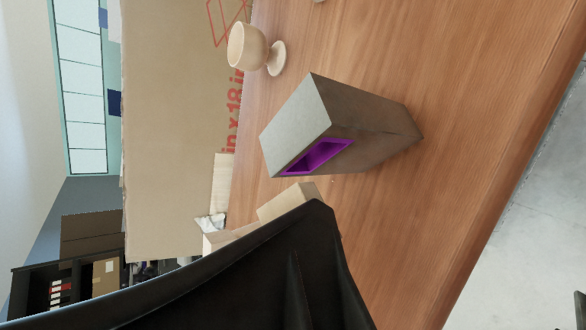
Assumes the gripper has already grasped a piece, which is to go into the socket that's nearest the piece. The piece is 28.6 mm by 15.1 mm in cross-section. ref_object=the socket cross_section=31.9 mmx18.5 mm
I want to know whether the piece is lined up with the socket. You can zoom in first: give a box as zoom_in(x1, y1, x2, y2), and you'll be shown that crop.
zoom_in(150, 50, 380, 280)
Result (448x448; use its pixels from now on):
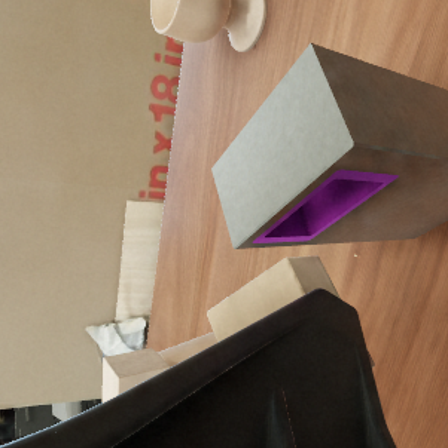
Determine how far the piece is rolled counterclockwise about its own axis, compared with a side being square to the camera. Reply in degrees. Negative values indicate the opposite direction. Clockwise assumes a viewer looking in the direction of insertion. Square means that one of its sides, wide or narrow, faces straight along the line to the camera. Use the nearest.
36
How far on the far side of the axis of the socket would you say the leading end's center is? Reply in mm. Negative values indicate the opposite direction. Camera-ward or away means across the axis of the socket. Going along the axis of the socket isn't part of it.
-5
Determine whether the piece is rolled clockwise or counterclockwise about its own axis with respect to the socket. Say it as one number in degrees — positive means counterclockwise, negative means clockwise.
-16
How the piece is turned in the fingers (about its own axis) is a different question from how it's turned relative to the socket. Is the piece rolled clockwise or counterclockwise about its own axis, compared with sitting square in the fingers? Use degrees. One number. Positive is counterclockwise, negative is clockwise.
-6
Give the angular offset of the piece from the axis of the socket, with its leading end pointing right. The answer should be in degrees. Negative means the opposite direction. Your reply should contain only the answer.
-8
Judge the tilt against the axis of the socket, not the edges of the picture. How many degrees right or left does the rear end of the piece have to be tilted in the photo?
8° left.
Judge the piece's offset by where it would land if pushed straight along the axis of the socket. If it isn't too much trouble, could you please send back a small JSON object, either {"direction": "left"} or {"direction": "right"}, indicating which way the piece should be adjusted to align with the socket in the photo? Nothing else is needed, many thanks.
{"direction": "right"}
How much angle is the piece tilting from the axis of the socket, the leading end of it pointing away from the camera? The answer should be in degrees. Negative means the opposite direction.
-2
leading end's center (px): (261, 283)
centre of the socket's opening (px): (321, 211)
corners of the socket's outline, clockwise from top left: (263, 237), (334, 178), (384, 182), (311, 236)
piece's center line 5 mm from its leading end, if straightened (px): (267, 302)
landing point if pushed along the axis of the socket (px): (245, 230)
